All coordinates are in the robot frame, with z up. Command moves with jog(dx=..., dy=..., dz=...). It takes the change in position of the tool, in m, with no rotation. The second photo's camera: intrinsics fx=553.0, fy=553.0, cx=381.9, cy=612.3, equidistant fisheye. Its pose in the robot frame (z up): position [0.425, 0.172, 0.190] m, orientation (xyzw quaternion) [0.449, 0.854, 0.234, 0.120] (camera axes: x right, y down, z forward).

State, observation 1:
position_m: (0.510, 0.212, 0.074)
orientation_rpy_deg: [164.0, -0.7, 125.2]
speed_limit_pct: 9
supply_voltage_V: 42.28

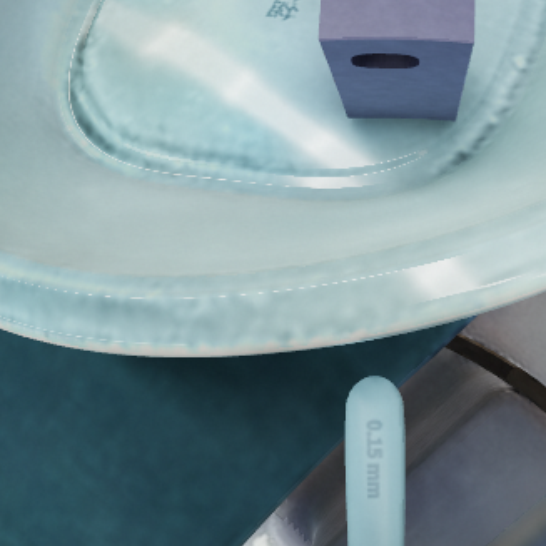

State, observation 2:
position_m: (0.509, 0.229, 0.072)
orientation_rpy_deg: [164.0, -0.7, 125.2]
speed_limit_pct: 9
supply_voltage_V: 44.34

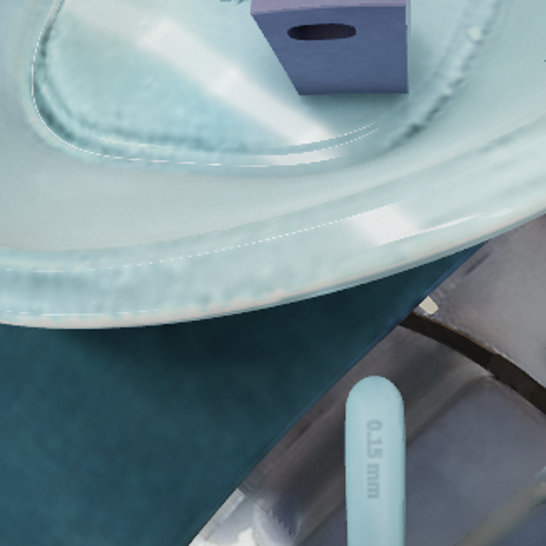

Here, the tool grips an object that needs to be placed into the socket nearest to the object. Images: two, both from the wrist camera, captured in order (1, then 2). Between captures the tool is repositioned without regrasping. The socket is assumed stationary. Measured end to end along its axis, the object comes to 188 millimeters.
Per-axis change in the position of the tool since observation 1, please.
(-0.001, 0.017, -0.002)

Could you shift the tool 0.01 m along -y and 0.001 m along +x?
jog(dx=0.001, dy=-0.010, dz=0.000)
